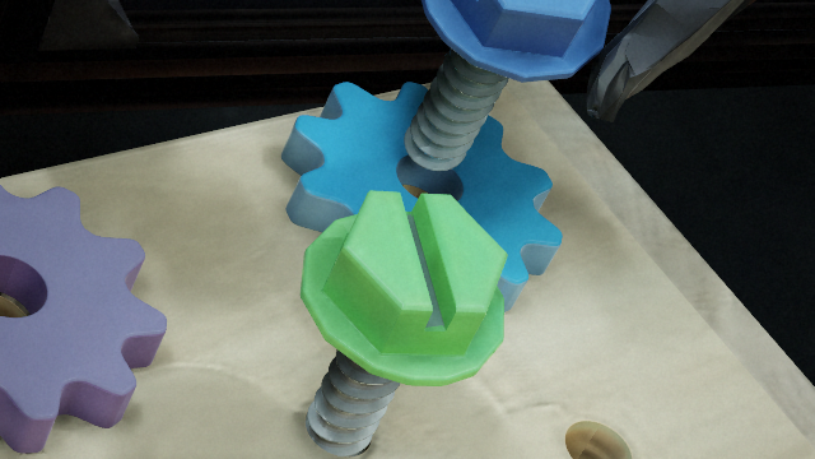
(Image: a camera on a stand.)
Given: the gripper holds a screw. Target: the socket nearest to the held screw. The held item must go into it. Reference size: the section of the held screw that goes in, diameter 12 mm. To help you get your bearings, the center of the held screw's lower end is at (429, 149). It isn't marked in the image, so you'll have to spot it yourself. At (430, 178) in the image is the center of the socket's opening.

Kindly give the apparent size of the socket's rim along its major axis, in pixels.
72

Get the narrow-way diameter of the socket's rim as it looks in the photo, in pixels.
44

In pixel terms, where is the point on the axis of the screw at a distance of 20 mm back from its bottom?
(462, 88)

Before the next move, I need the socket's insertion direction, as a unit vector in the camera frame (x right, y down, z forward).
[-0.36, 0.68, 0.64]

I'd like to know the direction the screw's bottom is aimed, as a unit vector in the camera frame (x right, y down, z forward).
[-0.29, 0.51, 0.81]

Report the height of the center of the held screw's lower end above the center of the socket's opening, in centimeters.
0.4

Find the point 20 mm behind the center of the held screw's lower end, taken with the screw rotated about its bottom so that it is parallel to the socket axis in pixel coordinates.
(470, 71)

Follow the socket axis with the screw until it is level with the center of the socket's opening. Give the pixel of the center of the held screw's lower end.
(421, 164)

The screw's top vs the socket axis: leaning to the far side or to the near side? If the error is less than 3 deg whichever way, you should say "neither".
Near side

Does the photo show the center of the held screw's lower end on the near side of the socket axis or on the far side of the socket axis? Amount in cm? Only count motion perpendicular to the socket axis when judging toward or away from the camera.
0.3 cm to the far side

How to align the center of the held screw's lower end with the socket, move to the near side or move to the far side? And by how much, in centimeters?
0.3 cm to the near side

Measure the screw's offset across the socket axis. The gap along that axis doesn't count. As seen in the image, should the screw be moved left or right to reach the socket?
Right

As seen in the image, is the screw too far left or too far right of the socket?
Too far left

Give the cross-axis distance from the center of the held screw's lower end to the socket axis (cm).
0.4
